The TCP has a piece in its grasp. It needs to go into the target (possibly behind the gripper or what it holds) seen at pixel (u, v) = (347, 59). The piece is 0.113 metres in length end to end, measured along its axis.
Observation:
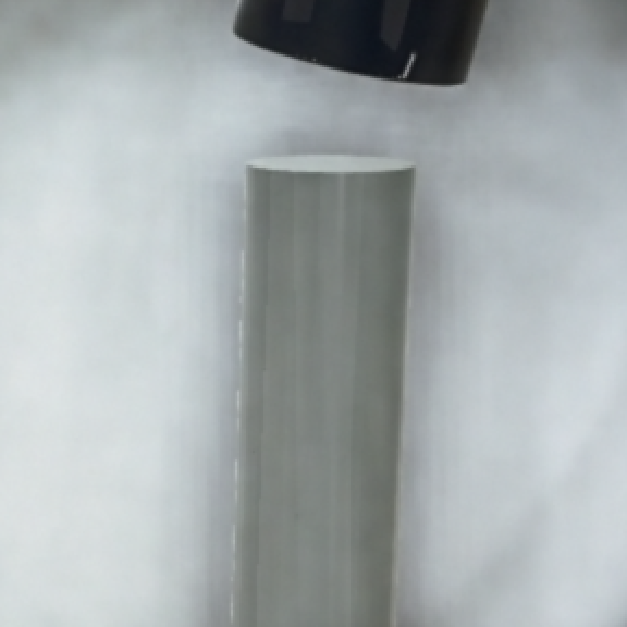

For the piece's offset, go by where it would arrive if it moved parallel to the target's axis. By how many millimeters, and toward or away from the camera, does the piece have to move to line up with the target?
2 mm toward the camera.
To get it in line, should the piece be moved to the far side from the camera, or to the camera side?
To the camera side, 2 mm.
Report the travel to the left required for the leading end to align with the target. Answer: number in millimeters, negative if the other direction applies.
0
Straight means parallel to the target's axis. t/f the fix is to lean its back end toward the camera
false
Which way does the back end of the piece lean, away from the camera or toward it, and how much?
Toward the camera, 2 degrees.
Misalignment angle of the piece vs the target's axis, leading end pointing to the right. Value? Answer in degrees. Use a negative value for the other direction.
-12
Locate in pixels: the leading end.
(330, 163)
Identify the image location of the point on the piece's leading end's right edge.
(417, 164)
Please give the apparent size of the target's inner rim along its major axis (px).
203
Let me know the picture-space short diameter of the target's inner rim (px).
21
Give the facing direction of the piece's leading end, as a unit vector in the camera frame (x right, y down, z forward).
[-0.01, -0.96, -0.29]
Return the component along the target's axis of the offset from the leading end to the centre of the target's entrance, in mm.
6
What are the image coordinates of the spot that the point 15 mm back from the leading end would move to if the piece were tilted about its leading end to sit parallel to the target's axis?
(263, 435)
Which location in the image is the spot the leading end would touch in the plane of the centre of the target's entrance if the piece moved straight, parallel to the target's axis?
(356, 57)
